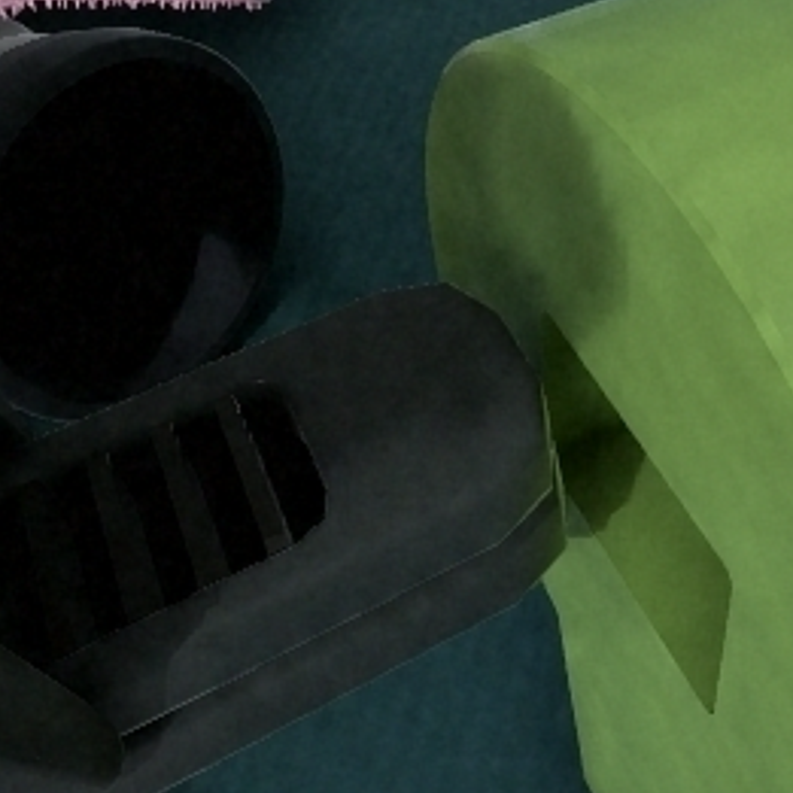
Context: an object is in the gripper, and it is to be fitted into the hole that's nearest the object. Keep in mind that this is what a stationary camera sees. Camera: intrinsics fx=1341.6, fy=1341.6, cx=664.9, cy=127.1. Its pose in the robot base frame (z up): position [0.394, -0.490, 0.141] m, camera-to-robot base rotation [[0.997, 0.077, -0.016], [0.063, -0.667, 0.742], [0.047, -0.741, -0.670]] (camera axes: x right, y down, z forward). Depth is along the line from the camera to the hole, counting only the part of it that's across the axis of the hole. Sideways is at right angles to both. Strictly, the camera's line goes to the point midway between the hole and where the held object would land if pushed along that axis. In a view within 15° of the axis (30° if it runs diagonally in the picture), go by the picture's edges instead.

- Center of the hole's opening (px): (626, 509)
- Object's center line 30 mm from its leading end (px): (134, 593)
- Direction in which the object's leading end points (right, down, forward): [0.87, -0.37, 0.32]
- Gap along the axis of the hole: 3 mm
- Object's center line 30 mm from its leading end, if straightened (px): (127, 587)
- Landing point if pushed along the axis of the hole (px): (572, 384)
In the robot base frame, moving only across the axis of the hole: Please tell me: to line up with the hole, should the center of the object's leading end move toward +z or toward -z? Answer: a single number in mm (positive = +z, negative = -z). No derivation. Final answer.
-5
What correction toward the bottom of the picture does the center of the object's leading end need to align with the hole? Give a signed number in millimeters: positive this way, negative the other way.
10
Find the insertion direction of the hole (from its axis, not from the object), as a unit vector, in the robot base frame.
[0.82, 0.58, 0.00]
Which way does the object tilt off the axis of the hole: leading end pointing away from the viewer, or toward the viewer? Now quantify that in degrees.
Toward, 6 degrees
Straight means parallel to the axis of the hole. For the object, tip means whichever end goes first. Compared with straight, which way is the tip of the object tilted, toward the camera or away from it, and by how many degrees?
Toward the camera, 6°
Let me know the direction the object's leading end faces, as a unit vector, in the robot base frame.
[0.84, 0.54, 0.10]
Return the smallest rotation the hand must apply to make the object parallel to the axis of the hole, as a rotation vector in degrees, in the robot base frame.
[-3, 5, 2]
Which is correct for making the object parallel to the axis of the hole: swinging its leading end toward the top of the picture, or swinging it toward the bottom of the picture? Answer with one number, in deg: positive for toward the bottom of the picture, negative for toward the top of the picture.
1
